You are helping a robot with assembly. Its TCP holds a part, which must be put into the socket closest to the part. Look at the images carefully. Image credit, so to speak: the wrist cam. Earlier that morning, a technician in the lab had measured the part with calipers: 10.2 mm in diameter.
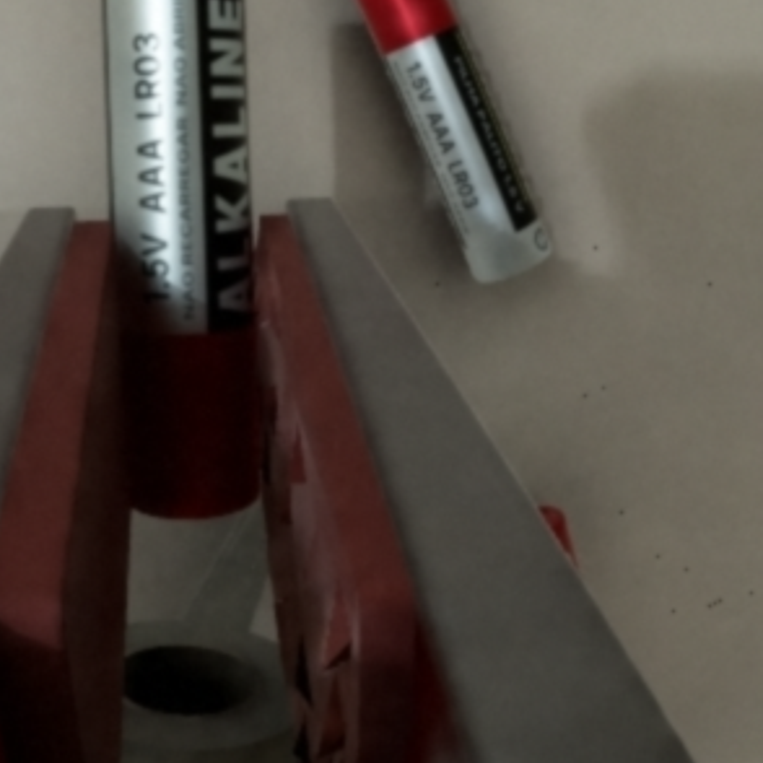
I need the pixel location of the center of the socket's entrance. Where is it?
(184, 678)
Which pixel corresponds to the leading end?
(193, 511)
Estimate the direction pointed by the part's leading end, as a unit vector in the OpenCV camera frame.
[0.04, 0.99, 0.10]
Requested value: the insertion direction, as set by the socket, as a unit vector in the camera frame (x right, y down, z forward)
[-0.06, 0.99, 0.09]
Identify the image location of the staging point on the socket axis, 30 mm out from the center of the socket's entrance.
(207, 290)
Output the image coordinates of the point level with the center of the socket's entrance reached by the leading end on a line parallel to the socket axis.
(184, 660)
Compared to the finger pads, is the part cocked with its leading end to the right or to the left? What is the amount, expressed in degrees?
0 degrees
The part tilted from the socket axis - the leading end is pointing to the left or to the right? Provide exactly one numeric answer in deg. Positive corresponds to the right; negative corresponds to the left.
6
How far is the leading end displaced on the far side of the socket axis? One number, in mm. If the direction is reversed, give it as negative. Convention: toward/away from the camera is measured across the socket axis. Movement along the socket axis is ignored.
2.8
